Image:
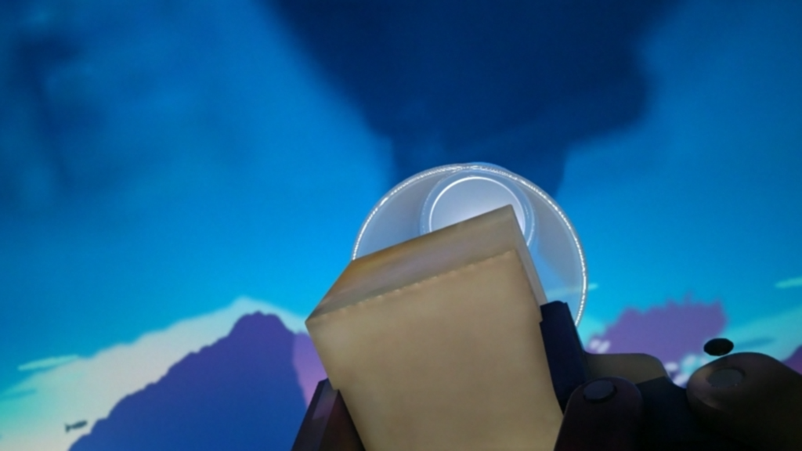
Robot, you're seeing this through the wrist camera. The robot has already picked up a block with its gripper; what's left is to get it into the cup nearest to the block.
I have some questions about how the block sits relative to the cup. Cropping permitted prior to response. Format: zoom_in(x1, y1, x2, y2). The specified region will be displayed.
zoom_in(240, 41, 650, 451)
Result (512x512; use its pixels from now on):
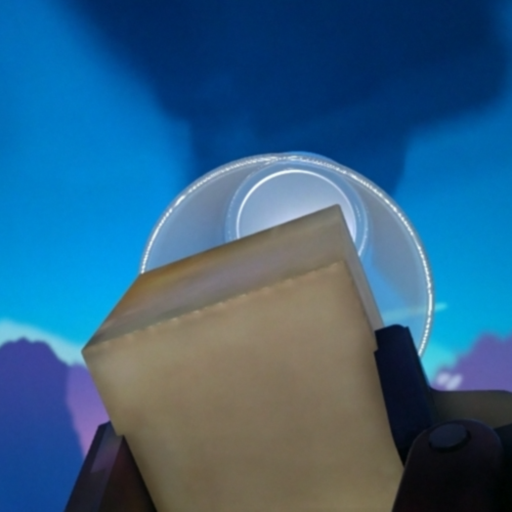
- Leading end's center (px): x=274, y=337
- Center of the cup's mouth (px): x=281, y=303
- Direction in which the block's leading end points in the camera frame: [0.14, -0.22, 0.96]
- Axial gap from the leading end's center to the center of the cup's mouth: 56.4 mm
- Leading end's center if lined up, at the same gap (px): x=268, y=368
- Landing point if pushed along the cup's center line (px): x=286, y=278

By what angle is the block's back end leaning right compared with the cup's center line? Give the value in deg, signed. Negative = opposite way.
1

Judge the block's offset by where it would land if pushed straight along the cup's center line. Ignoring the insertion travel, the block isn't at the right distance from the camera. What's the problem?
It's too close to the camera.

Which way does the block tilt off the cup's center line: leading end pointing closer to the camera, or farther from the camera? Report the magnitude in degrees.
2° closer

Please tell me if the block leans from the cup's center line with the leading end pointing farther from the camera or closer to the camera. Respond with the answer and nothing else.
Closer
